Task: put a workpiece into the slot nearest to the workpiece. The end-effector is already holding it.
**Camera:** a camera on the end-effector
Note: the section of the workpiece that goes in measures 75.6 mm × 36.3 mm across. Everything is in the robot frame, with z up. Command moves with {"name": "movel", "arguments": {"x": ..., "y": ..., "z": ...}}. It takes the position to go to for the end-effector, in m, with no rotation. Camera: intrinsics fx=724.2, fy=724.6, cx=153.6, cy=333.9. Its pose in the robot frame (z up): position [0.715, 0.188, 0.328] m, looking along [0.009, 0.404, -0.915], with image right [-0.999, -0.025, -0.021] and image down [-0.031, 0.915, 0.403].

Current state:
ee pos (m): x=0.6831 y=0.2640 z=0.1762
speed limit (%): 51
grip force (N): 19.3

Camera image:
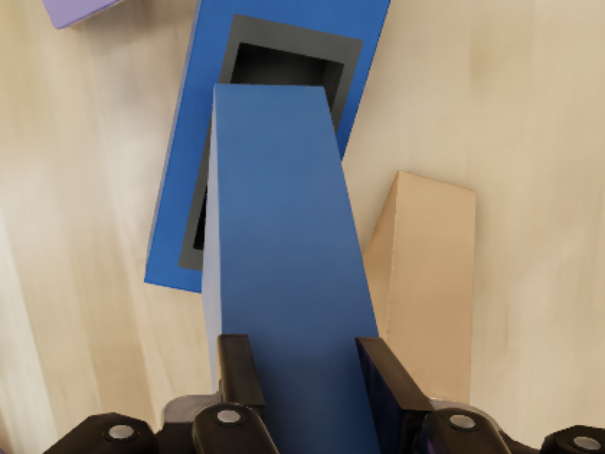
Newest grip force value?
19.3 N

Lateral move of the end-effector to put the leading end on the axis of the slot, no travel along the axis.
{"name": "movel", "arguments": {"x": 0.6788, "y": 0.2556, "z": 0.1762}}
